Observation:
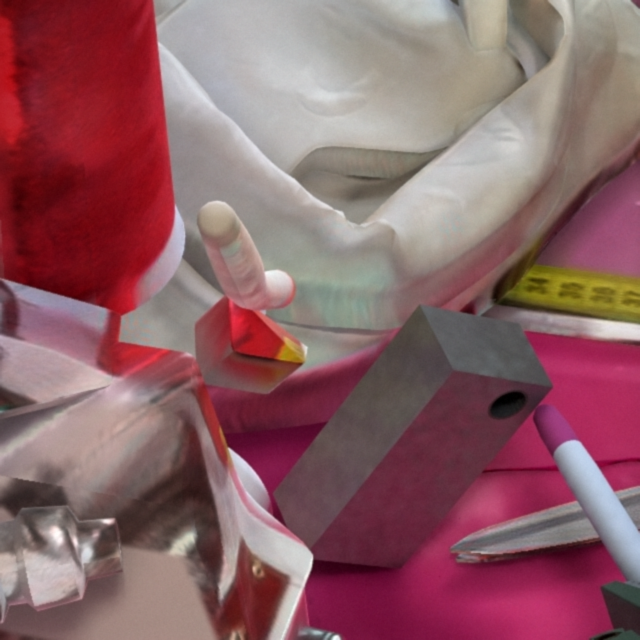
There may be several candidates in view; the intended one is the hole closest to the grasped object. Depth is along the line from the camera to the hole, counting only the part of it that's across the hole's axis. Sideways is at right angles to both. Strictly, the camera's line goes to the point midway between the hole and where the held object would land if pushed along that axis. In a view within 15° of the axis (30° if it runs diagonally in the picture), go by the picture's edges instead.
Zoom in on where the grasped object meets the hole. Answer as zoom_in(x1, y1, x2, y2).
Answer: zoom_in(460, 340, 640, 520)
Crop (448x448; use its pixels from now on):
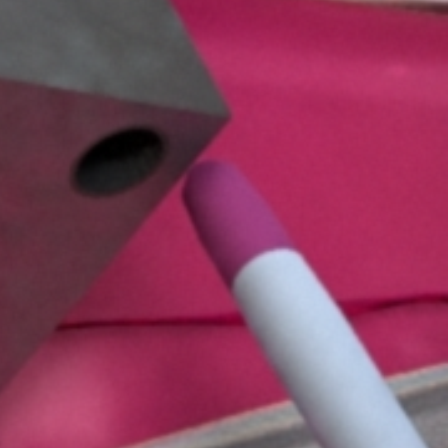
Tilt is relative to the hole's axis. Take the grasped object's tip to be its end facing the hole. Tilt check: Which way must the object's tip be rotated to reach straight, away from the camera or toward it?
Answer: The tip must be rotated 6° toward the camera.
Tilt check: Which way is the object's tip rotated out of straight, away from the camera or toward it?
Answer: The tip is rotated 6° away from the camera.
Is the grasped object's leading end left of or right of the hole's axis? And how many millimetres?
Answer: 7.2 mm right
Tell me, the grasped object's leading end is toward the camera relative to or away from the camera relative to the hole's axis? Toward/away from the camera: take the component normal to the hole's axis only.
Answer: away
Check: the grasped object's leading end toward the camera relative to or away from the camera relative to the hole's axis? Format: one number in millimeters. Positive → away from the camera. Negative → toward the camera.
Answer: 8.1
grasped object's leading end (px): (202, 173)
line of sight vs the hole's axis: 56°
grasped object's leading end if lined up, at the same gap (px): (122, 168)
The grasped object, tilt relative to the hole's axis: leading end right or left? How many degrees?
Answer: 3° left
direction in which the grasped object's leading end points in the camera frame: [-0.34, -0.63, 0.70]
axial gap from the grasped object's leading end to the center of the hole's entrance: 1.0 mm
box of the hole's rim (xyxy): [75, 128, 163, 193]
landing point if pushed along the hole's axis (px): (199, 166)
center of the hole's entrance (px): (119, 161)
